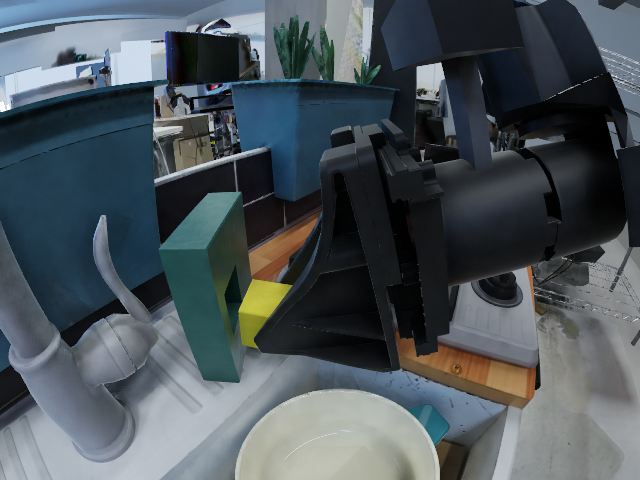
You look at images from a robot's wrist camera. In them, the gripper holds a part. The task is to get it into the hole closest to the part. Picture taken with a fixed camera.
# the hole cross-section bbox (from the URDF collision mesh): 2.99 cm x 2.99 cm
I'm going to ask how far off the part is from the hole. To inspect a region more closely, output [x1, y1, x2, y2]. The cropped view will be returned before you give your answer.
[130, 190, 310, 370]
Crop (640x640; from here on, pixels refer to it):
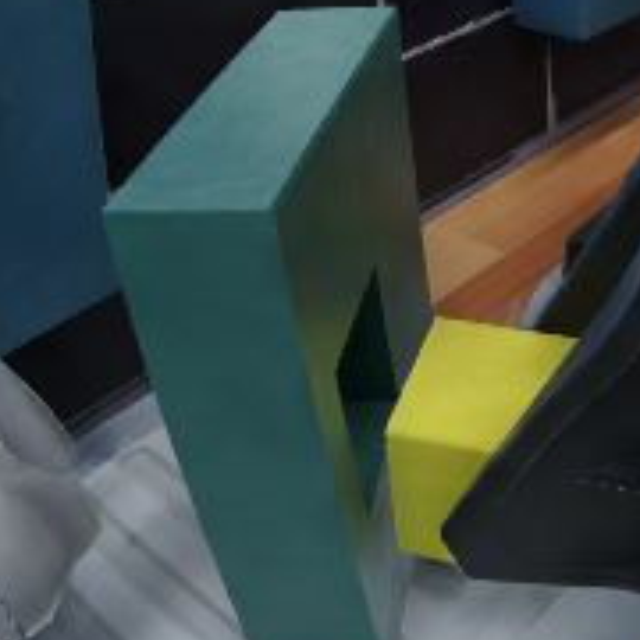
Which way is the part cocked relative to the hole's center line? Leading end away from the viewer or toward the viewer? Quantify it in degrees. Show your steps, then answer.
If it were straight, the part would be seen about 78° from end-on
It's seen about 76° from end-on
Its back end leans 78 - 76 = 2° toward the viewer, so its leading end points away from the viewer
So: 2 degrees away
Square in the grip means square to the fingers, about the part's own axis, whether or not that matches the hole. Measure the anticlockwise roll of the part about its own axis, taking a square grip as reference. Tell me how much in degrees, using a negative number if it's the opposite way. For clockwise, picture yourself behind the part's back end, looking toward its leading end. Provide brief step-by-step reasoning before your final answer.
Across its leading end, its midline runs from [390, 496] to [438, 379]
Square in the fingers, that would run from [390, 495] to [438, 379]
So it's rolled about 1° anticlockwise
So: 1
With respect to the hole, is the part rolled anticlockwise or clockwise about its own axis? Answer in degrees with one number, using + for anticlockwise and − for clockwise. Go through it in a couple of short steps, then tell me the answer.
Across its leading end, its midline runs from [390, 496] to [438, 379]
Matched to the hole, that would run from [390, 493] to [439, 382]
So it's rolled about 3° anticlockwise
So: 3
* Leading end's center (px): [415, 434]
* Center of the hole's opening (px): [370, 389]
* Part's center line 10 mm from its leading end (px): [473, 444]
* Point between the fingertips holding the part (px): [474, 488]
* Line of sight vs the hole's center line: 76 degrees
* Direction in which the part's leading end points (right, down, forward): [-0.99, -0.13, 0.03]
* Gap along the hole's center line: 6.1 mm
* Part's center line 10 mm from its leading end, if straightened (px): [474, 435]
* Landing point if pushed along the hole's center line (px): [380, 433]
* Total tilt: 9 degrees
